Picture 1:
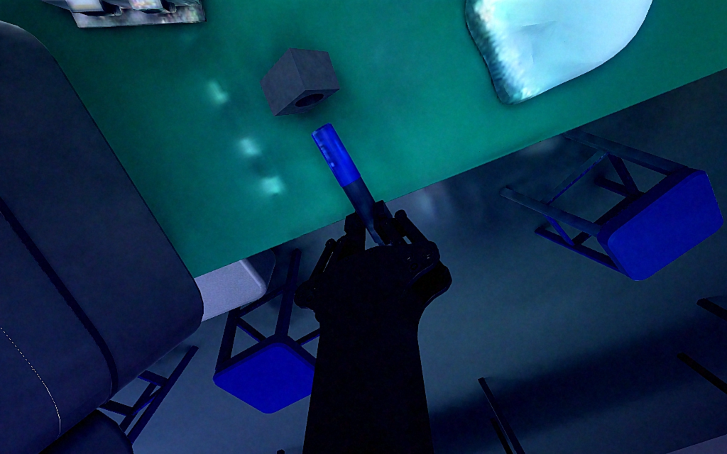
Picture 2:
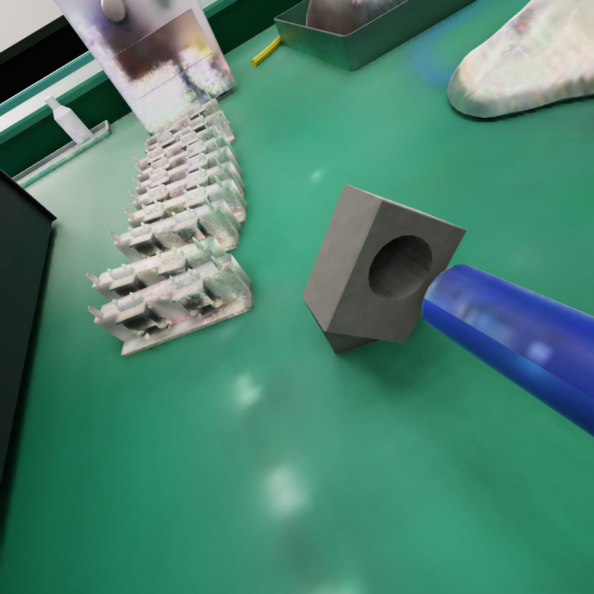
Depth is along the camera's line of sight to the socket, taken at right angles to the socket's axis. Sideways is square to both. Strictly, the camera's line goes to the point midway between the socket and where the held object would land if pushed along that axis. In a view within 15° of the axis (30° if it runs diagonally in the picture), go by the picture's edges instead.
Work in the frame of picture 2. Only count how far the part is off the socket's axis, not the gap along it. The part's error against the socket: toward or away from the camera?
Toward
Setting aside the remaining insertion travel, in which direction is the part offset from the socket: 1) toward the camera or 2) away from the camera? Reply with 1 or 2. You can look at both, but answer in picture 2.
1
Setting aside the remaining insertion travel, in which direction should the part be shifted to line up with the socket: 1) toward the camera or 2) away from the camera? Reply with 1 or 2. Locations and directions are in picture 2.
2
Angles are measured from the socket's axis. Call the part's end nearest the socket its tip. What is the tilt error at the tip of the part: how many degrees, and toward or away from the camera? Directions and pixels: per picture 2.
10° toward the camera
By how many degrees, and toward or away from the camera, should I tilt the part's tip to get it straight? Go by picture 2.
10 degrees, away from the camera.
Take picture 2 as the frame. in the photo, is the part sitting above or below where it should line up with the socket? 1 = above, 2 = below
1
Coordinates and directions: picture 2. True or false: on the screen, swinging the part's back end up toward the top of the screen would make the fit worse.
True
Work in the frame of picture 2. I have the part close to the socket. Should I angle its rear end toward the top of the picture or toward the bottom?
Bottom
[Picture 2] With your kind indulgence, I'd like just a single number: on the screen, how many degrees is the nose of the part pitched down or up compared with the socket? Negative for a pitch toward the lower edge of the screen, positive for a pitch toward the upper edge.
-6°
